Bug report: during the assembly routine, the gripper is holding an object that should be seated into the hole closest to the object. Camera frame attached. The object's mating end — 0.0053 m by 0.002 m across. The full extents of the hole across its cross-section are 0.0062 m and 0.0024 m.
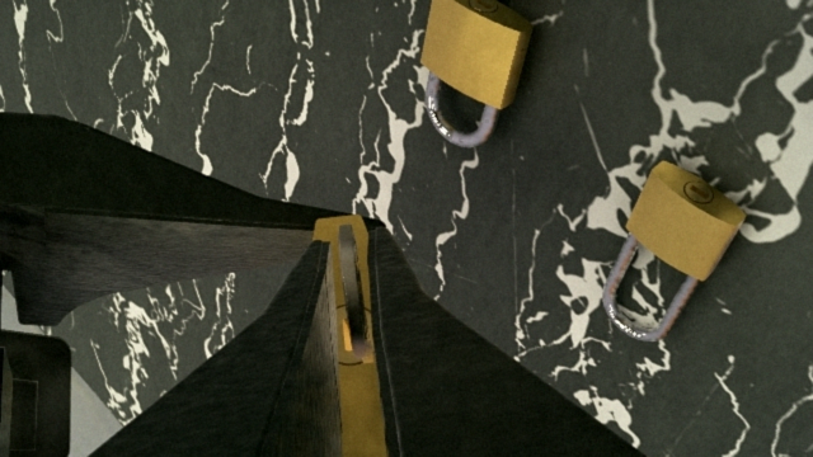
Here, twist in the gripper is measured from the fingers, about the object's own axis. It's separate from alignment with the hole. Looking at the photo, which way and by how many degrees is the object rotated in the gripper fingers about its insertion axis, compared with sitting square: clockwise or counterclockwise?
counterclockwise, 5°

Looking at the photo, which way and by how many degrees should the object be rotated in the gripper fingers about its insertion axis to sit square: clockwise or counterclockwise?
clockwise, 5°

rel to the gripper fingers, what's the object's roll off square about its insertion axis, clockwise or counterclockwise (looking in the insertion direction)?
counterclockwise

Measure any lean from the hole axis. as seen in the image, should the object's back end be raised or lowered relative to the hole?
it should be lowered.

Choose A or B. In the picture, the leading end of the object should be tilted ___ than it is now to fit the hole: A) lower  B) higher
B

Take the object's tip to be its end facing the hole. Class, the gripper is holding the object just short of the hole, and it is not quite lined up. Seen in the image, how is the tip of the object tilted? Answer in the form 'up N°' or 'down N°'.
down 5°

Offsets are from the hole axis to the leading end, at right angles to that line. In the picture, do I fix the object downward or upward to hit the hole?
Fix it upward in the picture.

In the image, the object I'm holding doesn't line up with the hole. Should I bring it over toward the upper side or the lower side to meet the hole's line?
upper

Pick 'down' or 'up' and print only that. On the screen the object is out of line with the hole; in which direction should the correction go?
up

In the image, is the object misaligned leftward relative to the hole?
No

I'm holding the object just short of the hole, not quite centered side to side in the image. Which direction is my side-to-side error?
Rightward.

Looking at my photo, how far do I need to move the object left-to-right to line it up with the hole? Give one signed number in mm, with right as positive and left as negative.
-4.1 mm
